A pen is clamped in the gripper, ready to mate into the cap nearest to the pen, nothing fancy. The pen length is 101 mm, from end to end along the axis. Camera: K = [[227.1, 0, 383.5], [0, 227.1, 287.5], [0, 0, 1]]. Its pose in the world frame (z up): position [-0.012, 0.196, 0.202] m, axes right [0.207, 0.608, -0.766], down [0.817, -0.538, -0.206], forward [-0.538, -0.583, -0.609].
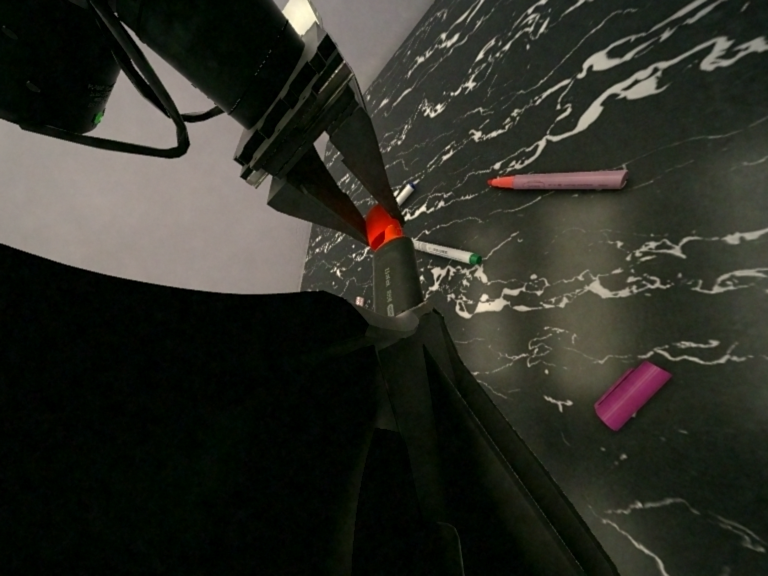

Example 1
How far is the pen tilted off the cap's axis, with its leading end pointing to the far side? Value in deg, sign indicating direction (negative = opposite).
8

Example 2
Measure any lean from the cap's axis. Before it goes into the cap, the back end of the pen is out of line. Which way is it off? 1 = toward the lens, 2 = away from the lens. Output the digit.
1

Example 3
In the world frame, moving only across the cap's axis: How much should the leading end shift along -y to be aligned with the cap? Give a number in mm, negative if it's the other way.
12.4

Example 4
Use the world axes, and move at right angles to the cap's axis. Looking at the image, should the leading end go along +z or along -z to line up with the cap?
-z

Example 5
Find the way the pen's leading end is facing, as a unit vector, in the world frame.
[-0.98, 0.00, -0.22]

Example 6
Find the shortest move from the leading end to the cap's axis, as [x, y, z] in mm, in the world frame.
[0.2, -12.4, -6.3]

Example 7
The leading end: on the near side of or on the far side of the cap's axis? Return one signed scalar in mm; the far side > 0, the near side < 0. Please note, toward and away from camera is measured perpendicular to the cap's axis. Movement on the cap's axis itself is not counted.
-12.7

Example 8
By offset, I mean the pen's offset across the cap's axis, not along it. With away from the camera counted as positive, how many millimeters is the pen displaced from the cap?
-12.7 mm

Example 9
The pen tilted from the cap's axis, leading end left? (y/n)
no

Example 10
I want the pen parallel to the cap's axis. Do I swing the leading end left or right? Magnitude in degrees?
left, 6 degrees

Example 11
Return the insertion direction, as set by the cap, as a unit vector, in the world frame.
[-1.00, 0.00, -0.04]

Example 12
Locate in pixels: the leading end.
[390, 225]

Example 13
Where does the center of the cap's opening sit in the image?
[385, 239]

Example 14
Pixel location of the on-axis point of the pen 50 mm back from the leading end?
[395, 279]

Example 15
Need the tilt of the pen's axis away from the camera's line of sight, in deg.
34 degrees

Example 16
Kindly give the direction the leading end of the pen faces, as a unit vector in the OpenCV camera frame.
[-0.04, -0.75, 0.66]

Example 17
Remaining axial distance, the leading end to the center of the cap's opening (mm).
1.2 mm

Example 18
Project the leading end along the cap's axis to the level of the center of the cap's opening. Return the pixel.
[389, 224]
